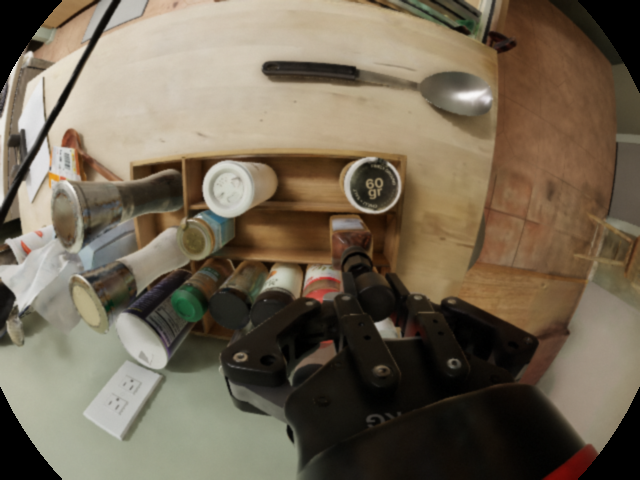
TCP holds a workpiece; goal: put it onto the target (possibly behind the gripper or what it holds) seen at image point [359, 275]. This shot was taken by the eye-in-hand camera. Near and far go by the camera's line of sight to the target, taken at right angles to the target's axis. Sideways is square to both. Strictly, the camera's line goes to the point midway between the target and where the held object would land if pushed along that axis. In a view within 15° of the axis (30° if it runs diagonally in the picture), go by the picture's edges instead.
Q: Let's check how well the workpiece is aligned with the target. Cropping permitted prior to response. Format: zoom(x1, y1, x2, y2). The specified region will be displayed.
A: zoom(330, 250, 430, 350)
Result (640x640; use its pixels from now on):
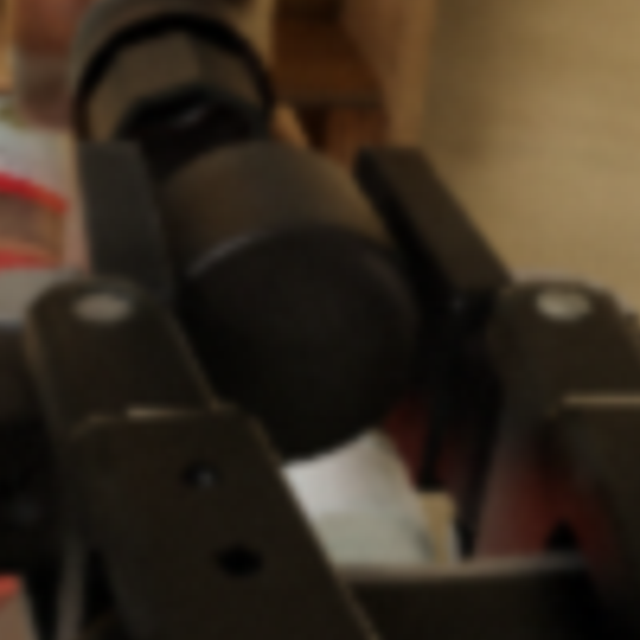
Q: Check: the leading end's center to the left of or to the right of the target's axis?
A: Right
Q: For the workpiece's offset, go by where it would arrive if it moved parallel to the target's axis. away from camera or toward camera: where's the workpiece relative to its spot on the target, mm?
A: away from camera, 2 mm
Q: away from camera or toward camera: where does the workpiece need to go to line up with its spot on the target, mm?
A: toward camera, 2 mm
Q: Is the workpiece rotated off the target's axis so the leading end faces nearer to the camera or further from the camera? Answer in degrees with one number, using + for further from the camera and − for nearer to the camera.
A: 0
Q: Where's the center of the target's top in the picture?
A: (188, 164)
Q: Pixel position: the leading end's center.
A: (253, 254)
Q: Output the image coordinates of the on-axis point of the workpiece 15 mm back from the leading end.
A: (279, 326)
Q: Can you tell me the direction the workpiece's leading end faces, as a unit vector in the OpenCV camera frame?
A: [0.02, -0.27, 0.96]
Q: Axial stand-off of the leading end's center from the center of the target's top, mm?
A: 21 mm
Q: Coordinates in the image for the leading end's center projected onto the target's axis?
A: (215, 250)
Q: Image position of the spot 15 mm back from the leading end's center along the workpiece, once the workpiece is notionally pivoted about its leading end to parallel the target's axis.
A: (278, 327)
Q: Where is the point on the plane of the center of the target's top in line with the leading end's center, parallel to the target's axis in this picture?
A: (222, 168)
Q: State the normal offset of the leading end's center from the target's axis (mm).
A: 4 mm
